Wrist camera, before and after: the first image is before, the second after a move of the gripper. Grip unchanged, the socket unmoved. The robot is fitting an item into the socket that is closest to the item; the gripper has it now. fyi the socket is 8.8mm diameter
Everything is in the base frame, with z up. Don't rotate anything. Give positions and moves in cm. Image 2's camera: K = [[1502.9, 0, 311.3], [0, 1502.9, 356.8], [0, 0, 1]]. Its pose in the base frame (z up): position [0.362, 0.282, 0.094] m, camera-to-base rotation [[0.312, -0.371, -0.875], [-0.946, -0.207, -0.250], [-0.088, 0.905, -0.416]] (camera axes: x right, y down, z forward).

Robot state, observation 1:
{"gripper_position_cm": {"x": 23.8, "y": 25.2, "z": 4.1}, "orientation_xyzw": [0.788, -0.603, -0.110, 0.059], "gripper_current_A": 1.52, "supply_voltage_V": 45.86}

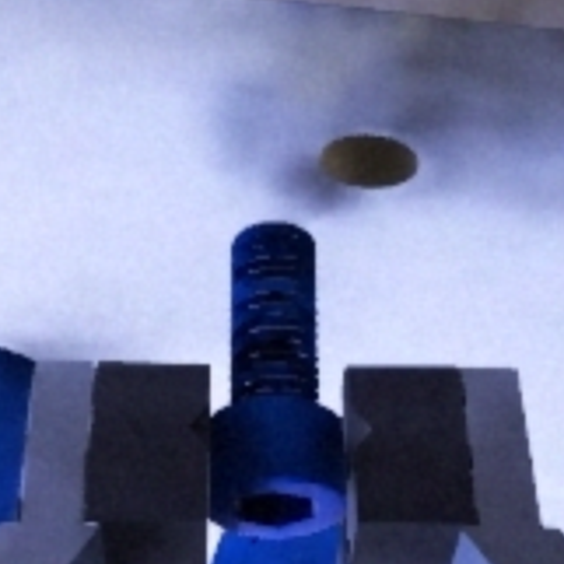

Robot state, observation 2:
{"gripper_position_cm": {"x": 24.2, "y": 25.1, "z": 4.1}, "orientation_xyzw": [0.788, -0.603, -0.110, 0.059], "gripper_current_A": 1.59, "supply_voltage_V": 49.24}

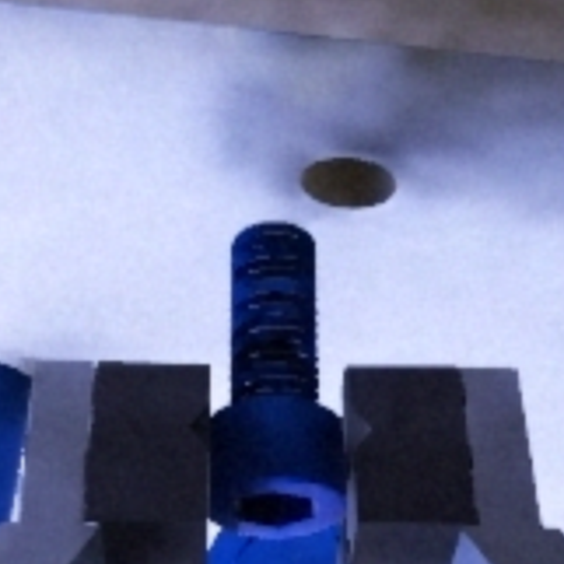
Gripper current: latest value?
1.59 A
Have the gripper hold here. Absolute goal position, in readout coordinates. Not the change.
{"x": 24.2, "y": 25.1, "z": 4.1}
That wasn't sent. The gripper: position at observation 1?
{"x": 23.8, "y": 25.2, "z": 4.1}
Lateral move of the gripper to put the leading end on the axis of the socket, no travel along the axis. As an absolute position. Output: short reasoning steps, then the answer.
Now at {"x": 24.2, "y": 25.1, "z": 4.1}
Move by {"x": 0.6, "y": -0.5, "z": 0.0}
x: 24.2 + 0.6 = 24.8
y: 25.1 - 0.5 = 24.6
z: 4.1 + 0.0 = 4.1
=> {"x": 24.8, "y": 24.6, "z": 4.1}
